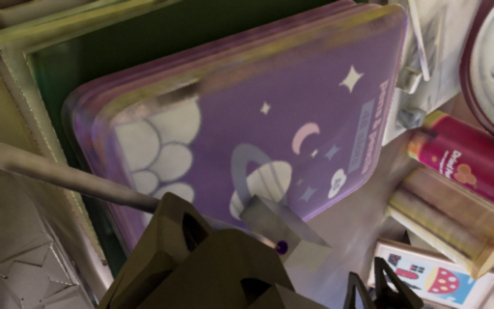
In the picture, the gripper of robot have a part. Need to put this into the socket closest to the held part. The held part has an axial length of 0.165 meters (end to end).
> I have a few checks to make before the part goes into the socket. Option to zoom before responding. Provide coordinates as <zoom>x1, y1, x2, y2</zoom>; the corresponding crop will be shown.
<zoom>230, 200, 330, 300</zoom>
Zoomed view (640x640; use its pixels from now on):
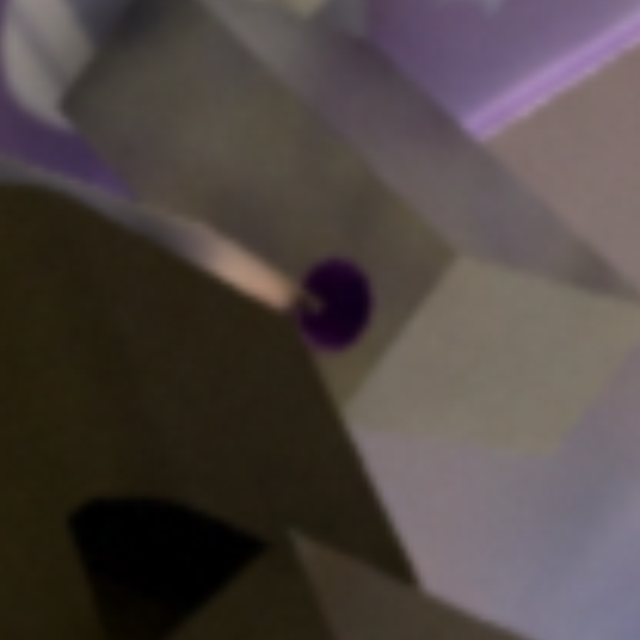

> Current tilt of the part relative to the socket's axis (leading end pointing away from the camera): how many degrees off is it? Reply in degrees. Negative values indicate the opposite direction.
-1

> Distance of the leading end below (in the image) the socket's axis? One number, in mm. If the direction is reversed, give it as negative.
0

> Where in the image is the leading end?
[319, 305]

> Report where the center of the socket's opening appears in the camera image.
[333, 304]

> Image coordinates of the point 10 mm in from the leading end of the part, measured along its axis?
[262, 286]

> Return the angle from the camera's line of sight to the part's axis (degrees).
34 degrees

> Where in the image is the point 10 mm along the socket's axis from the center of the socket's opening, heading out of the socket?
[278, 291]

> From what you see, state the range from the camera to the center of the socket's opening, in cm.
23.9 cm

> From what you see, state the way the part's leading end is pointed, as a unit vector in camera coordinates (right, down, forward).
[0.61, 0.36, 0.71]

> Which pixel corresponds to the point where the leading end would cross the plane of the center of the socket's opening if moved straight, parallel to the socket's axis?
[334, 308]

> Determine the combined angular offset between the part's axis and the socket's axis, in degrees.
3 degrees
